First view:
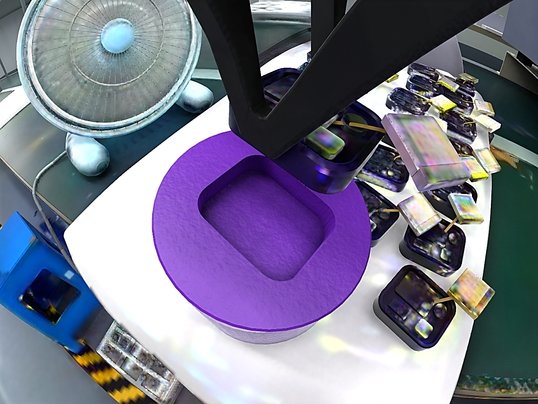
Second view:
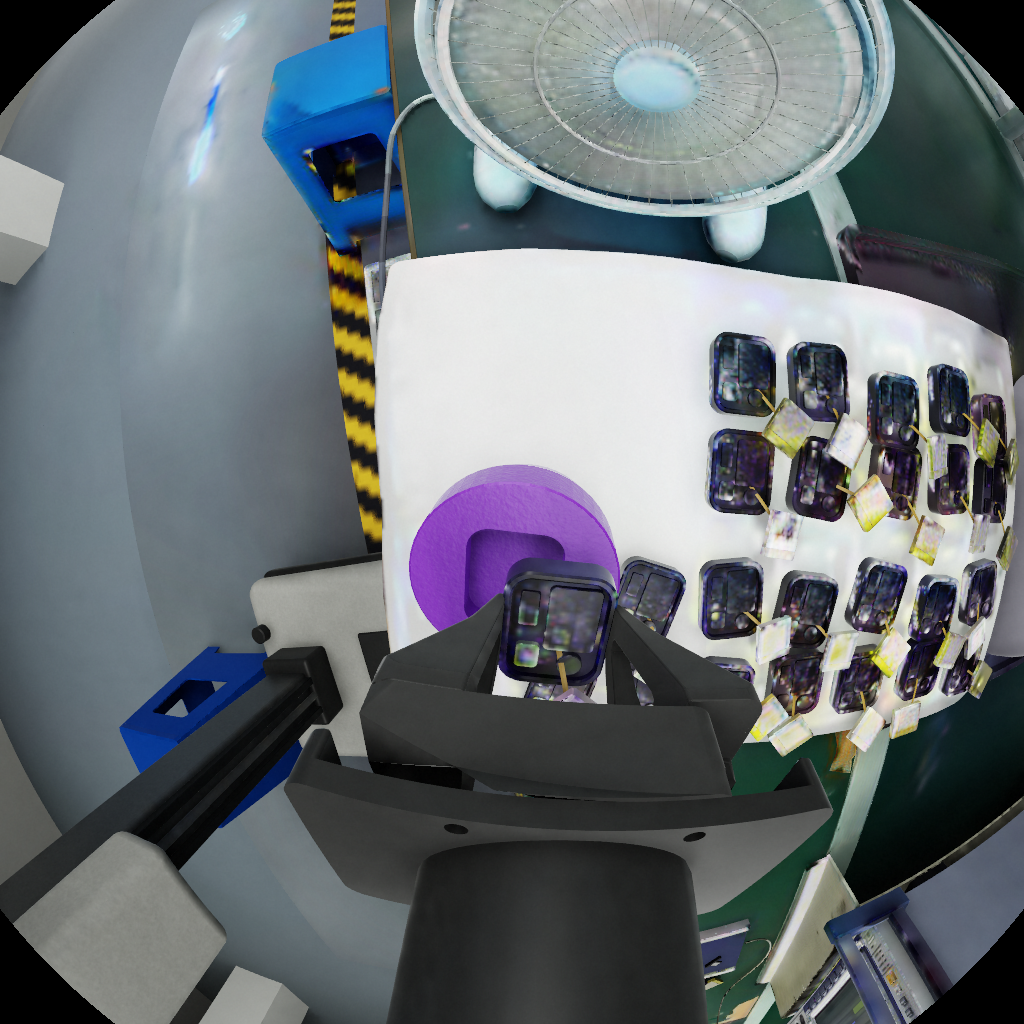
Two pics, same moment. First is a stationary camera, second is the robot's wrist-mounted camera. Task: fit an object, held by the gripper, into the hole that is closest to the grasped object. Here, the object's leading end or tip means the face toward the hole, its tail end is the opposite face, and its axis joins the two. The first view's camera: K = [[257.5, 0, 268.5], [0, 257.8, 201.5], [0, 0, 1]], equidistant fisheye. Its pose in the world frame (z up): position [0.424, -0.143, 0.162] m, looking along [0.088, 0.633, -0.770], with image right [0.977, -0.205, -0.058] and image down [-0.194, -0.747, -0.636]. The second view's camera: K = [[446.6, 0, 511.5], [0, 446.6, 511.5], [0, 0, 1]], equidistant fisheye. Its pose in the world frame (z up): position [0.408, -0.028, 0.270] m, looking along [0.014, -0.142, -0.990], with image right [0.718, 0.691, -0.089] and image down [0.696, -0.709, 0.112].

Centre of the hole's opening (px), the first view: [268, 210]
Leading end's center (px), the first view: [303, 133]
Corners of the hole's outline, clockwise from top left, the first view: [187, 201], [257, 148], [343, 218], [283, 292]
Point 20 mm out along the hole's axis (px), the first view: [278, 184]
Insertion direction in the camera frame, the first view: [-0.17, 0.48, 0.86]
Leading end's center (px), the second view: [555, 616]
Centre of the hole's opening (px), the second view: [512, 584]
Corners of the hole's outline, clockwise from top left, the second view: [467, 526], [568, 538], [552, 634], [463, 623]
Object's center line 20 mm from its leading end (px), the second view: [555, 647]
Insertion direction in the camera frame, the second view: [0.10, -0.39, 0.91]
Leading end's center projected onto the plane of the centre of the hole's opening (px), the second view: [556, 578]
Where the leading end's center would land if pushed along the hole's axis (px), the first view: [286, 176]
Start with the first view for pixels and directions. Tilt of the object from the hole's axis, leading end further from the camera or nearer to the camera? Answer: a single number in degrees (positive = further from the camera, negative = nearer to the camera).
-2
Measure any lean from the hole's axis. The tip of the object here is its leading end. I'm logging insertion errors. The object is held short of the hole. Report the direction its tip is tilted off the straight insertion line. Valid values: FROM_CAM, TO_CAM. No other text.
TO_CAM
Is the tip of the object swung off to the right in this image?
Yes.
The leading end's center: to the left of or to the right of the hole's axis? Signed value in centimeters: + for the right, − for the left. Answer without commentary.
+0.16
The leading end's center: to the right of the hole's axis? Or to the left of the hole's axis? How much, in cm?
Right, 0.16 cm
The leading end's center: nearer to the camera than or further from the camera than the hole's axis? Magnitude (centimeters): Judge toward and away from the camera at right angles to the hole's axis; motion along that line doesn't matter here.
Further, 1.97 cm
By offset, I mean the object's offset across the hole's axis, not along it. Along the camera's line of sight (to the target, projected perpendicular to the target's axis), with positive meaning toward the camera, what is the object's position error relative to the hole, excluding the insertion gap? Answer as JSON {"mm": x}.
{"mm": -19.7}
